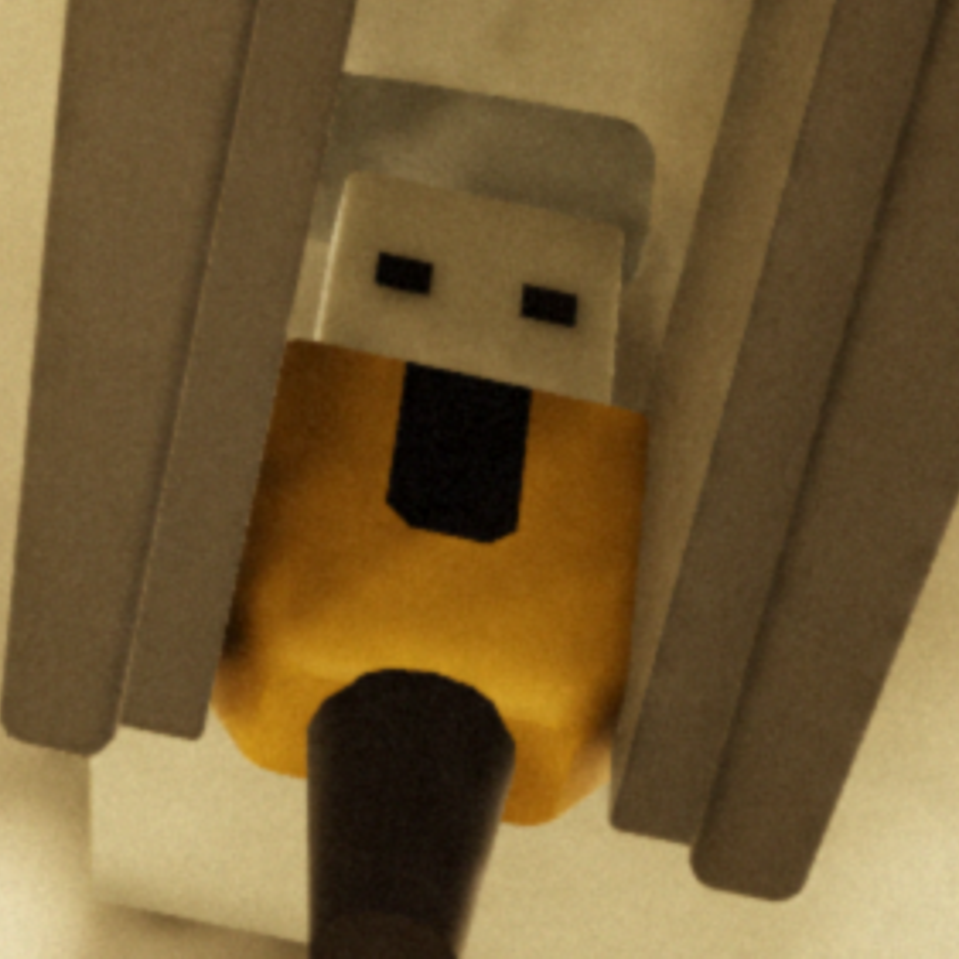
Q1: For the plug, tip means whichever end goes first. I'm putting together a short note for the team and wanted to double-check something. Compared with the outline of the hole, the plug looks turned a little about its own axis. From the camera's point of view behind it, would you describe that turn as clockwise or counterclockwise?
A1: Clockwise
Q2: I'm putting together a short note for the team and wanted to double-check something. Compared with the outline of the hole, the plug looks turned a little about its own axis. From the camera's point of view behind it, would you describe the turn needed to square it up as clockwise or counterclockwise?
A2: Counterclockwise
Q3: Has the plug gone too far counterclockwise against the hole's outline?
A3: No
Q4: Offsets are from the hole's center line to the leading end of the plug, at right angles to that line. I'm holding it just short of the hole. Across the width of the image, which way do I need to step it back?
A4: To the left.
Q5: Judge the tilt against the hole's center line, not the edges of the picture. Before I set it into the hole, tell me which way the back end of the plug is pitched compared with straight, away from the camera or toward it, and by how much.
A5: Away from the camera by 4°
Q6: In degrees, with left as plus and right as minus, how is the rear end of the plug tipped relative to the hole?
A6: -9°
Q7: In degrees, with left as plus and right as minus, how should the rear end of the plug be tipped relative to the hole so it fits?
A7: +9°
